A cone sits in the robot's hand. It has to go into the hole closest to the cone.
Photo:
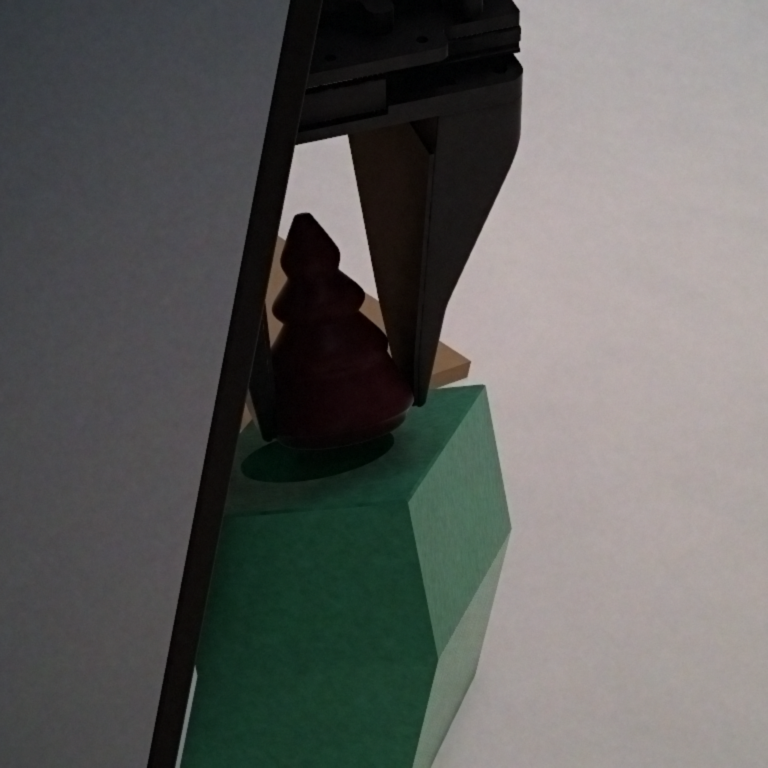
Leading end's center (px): (342, 434)
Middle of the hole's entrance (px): (317, 453)
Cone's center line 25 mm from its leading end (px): (323, 328)
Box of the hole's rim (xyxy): [240, 425, 394, 482]
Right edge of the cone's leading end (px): (406, 422)
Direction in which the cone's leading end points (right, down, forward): [0.17, 0.96, 0.22]
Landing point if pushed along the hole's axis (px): (346, 451)
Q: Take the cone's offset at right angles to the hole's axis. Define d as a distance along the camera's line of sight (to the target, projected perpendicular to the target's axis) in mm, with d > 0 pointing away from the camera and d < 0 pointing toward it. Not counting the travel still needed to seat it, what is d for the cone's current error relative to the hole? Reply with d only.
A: -2.5
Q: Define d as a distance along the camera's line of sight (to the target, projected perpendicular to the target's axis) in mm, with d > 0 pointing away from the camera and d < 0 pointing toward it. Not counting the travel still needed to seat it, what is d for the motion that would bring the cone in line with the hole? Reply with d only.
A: 2.5
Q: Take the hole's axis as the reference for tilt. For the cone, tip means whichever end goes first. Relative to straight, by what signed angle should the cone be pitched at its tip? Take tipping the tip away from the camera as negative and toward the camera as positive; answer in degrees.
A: -4°
